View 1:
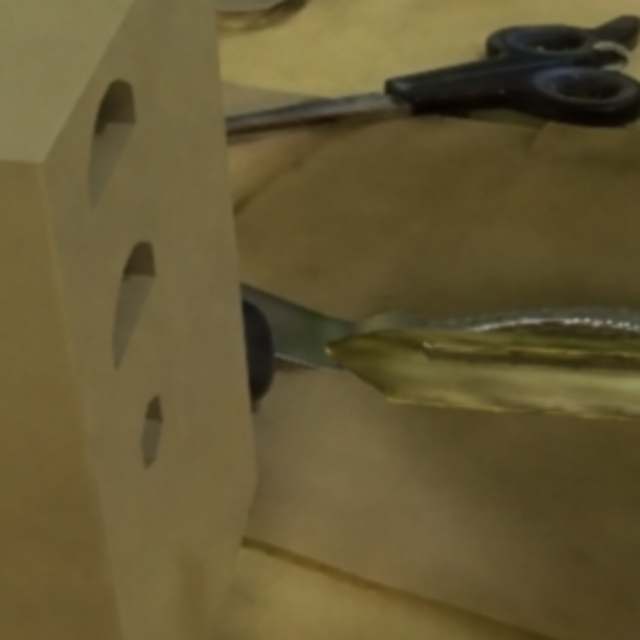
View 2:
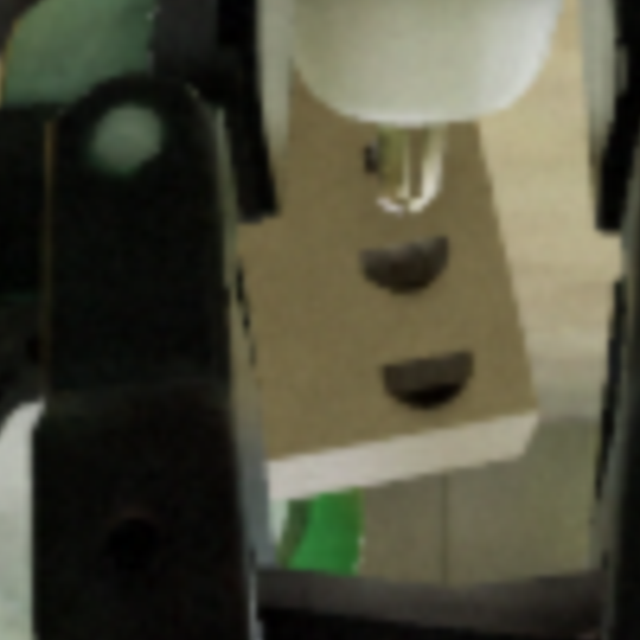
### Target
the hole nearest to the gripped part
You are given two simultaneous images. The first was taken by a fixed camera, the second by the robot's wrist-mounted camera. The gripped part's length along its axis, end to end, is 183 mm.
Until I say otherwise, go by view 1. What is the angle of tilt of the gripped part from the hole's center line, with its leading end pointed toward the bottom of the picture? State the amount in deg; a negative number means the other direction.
2

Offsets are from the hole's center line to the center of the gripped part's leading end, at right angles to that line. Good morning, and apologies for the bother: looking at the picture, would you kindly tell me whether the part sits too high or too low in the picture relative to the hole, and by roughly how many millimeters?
Too low, by 3.2 mm

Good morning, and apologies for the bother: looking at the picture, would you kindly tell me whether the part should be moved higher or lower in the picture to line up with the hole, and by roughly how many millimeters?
Higher, by 3.2 mm
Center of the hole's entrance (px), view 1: [132, 291]
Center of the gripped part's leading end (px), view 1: [325, 348]
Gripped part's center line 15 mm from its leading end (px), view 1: [485, 363]
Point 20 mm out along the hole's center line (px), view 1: [328, 315]
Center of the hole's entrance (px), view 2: [407, 267]
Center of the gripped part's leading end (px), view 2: [410, 211]
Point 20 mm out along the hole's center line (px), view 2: [407, 232]
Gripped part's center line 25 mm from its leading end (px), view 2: [413, 164]
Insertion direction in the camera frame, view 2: [0.01, 0.29, 0.96]
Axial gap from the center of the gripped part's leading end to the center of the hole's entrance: 19.8 mm
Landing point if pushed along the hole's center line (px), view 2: [409, 247]
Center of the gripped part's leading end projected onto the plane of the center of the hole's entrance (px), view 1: [133, 322]
